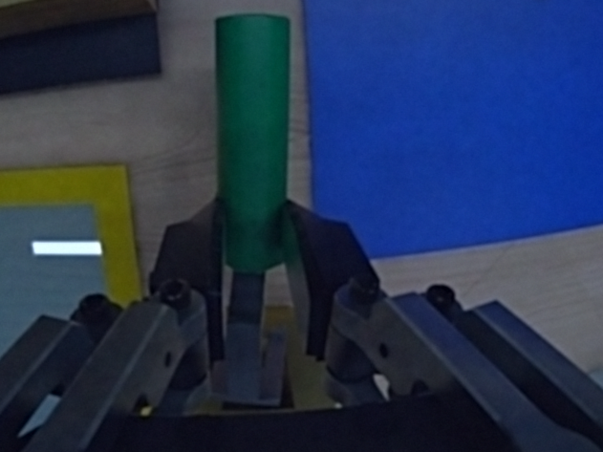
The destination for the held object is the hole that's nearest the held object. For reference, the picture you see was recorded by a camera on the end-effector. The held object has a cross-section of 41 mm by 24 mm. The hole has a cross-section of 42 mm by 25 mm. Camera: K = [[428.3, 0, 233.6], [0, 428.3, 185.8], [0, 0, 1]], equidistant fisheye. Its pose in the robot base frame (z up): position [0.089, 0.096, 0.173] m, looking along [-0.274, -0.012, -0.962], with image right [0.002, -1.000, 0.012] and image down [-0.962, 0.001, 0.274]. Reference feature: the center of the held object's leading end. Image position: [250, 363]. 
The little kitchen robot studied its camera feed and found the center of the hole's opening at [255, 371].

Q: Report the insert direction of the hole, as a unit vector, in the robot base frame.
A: [-1.00, 0.00, 0.00]
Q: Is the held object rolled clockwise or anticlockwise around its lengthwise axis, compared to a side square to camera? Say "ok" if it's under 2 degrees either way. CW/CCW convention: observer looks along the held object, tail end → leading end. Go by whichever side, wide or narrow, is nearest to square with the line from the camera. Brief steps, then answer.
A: Across its leading end, its midline runs from [217, 360] to [283, 365]
Square to the camera, that would run from [216, 362] to [283, 363]
So it's rolled about 6° clockwise
=> Clockwise
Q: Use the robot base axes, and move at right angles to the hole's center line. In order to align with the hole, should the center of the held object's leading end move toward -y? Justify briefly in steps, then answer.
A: Move to the right ≈ 1.9 mm, along [0.00, -1.00, 0.07]
Move away from the viewer ≈ 3.5 mm, along [0.00, -0.07, -1.00]
y: 1.9 × -1.0 + 3.5 × -0.07 = -2.1 mm
=> Yes
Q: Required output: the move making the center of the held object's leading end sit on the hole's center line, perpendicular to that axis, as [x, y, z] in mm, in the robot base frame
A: [0.0, -2.2, -3.3]
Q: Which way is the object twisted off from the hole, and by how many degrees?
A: Clockwise, 9°
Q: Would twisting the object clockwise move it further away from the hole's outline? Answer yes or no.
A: Yes
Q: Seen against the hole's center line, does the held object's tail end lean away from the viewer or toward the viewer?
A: Toward
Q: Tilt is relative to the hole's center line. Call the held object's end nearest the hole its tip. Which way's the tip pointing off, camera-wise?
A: Away from the camera.
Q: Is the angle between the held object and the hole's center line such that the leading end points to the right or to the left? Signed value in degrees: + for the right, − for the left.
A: 0
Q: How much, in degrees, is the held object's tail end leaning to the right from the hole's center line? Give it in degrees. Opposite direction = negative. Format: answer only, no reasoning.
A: 0
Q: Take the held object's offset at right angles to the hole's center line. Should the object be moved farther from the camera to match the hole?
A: Yes
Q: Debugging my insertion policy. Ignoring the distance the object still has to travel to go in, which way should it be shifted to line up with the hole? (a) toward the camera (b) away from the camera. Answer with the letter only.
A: b
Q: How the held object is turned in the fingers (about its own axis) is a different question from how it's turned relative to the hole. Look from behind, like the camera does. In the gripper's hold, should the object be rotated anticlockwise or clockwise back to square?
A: It should be rotated anticlockwise by 9 degrees.
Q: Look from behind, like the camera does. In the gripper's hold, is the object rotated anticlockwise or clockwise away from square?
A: It's rotated clockwise by 9 degrees.
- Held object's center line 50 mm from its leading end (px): [252, 238]
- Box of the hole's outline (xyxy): [221, 338, 295, 410]
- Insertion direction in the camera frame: [0.00, 0.96, 0.27]
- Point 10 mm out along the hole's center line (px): [255, 350]
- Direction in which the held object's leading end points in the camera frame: [0.00, 0.95, 0.31]
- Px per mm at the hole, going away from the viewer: 1.7
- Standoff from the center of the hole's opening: 6.9 mm
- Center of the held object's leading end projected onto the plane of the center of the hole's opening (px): [249, 377]
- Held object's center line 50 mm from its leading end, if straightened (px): [253, 236]
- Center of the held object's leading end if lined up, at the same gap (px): [255, 357]
